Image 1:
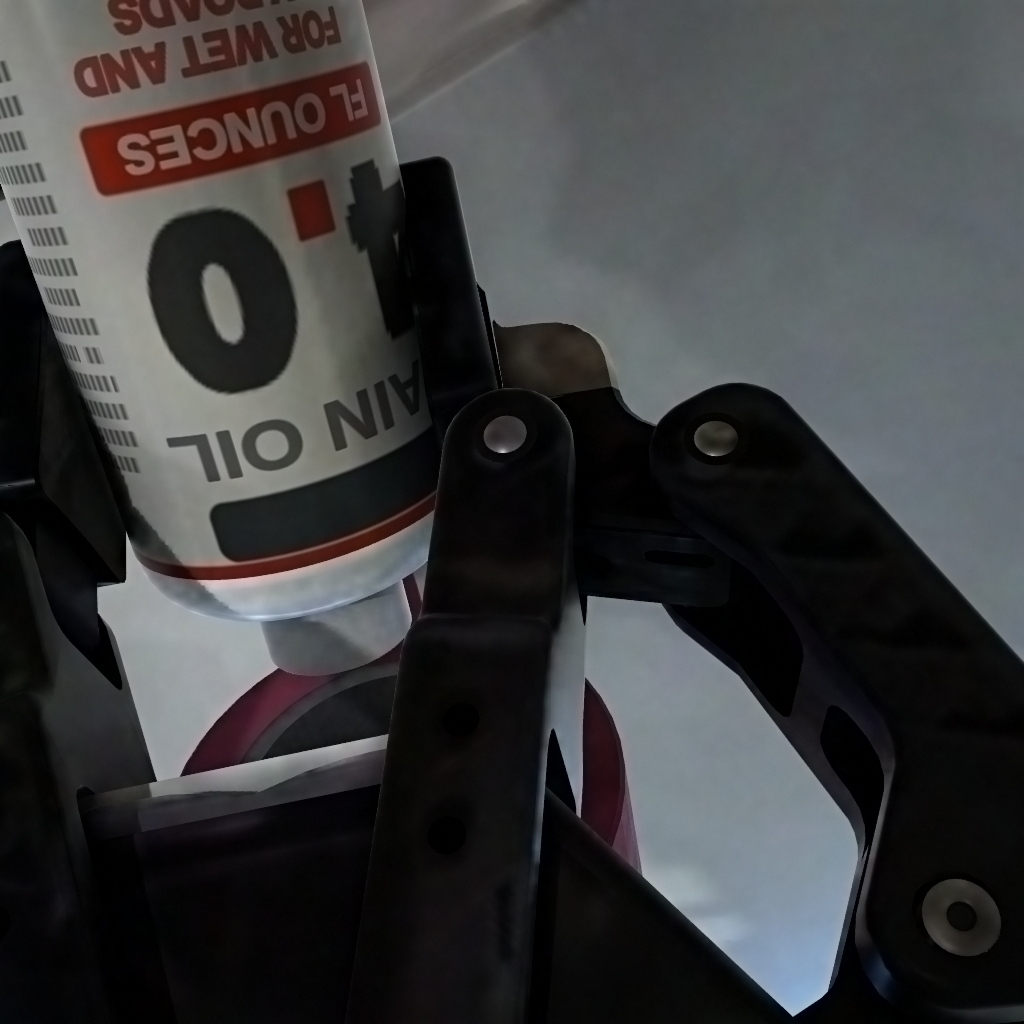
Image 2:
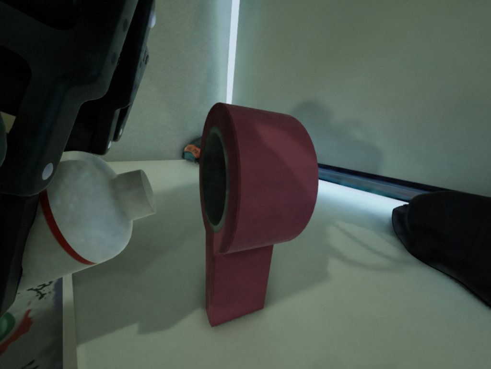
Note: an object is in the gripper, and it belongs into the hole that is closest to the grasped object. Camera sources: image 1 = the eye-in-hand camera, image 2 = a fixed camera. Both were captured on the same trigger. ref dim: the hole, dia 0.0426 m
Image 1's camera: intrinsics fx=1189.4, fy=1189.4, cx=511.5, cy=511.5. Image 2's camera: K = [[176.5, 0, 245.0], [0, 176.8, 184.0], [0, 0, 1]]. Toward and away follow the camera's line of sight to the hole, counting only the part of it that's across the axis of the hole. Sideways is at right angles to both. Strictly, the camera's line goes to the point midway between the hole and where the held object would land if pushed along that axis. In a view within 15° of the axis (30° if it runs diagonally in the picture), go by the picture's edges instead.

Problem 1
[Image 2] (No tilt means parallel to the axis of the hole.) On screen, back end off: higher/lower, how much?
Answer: Lower, 15°
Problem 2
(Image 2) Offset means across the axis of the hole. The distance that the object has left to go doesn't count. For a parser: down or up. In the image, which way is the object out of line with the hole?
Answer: down
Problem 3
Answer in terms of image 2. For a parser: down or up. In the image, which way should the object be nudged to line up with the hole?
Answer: up
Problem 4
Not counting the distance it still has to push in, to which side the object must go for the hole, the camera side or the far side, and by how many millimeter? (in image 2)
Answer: To the camera side, 1 mm.
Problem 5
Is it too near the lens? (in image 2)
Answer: No
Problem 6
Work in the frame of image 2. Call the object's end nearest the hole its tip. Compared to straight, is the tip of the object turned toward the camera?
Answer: Yes
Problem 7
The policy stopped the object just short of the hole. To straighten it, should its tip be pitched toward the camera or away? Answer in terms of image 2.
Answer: Its tip should be pitched away from the camera.
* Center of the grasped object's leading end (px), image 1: [341, 636]
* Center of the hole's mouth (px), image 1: [389, 786]
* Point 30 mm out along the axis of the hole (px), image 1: [336, 640]
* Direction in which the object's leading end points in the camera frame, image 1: [0.19, 0.89, 0.40]
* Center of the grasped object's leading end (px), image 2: [149, 191]
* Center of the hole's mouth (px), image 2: [211, 179]
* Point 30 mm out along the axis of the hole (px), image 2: [137, 180]
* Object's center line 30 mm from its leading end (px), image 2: [58, 215]
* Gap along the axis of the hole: 26 mm
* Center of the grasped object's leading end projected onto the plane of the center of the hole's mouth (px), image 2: [211, 189]
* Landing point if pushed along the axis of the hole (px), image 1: [386, 761]
